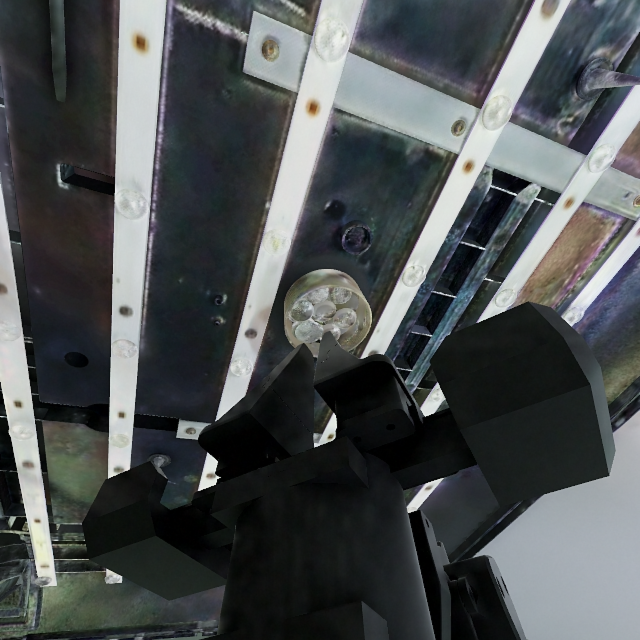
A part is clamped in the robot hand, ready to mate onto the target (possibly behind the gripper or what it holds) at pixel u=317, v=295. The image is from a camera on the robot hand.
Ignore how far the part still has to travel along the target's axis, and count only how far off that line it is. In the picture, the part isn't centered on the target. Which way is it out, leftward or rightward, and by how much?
Leftward, 9.3 mm
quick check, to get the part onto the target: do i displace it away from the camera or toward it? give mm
toward the camera, 3.8 mm
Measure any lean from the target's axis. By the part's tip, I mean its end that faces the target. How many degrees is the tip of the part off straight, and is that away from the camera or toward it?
11°, toward the camera
